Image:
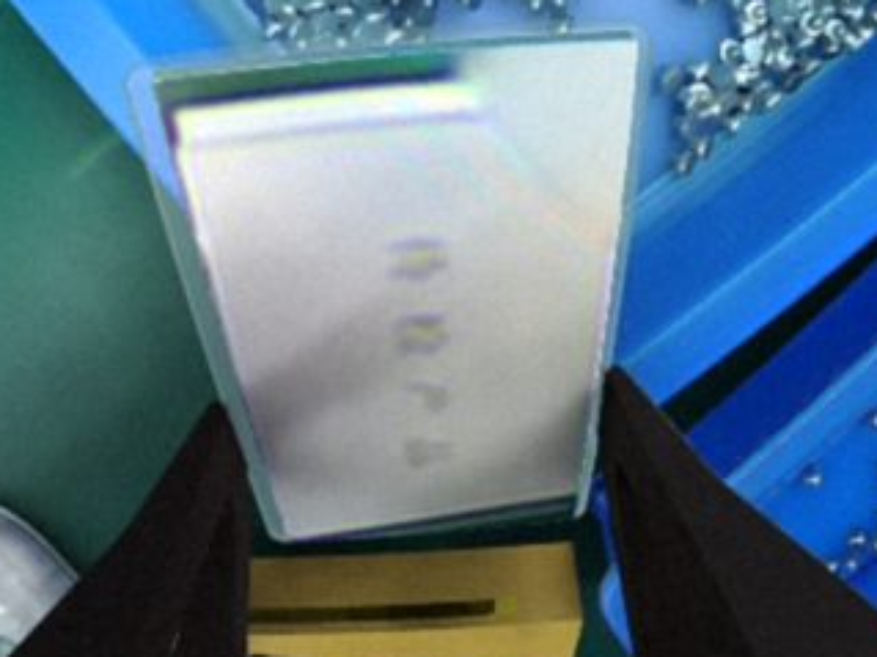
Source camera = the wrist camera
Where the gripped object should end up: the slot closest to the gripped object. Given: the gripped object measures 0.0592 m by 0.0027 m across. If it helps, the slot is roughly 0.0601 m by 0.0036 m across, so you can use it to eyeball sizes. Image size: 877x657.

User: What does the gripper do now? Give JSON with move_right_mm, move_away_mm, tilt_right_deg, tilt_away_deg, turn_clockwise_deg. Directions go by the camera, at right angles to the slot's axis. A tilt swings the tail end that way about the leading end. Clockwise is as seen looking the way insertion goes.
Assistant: {"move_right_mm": -17.7, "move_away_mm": -1.8, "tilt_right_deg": 0, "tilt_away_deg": -1, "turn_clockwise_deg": 2}
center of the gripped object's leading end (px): (427, 529)
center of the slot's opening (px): (353, 614)
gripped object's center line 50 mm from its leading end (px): (413, 353)
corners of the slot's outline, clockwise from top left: (216, 608), (494, 599), (495, 614), (215, 623)
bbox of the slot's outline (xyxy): [215, 599, 495, 623]
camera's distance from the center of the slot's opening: 19.4 cm
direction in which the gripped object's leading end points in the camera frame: [0.08, 0.70, 0.71]
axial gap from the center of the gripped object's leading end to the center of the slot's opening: 28 mm
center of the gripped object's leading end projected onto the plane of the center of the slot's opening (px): (433, 591)
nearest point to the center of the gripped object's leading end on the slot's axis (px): (336, 554)
